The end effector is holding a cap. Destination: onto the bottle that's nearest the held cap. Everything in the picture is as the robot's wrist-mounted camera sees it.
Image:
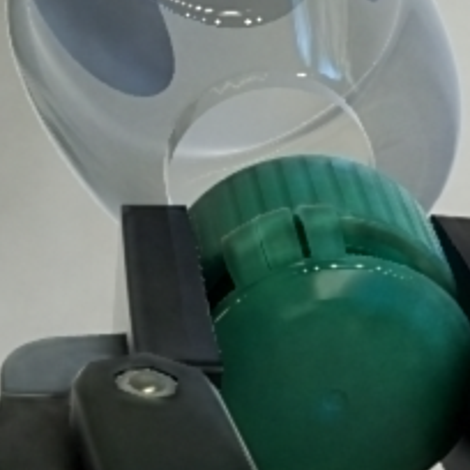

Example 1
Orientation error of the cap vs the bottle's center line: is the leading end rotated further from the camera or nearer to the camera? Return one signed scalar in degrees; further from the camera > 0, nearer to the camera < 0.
-0.5
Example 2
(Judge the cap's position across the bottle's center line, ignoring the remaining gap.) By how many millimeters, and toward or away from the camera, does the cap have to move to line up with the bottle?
6.3 mm toward the camera.
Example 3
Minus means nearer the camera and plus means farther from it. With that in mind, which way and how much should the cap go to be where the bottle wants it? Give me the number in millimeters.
-6.3 mm
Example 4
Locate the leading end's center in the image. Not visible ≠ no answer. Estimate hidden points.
[298, 276]
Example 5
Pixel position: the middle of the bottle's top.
[265, 164]
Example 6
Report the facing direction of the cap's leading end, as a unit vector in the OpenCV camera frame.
[0.02, -0.42, 0.91]
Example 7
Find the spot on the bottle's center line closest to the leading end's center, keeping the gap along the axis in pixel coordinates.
[284, 227]
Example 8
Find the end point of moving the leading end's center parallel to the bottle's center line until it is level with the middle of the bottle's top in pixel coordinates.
[279, 210]
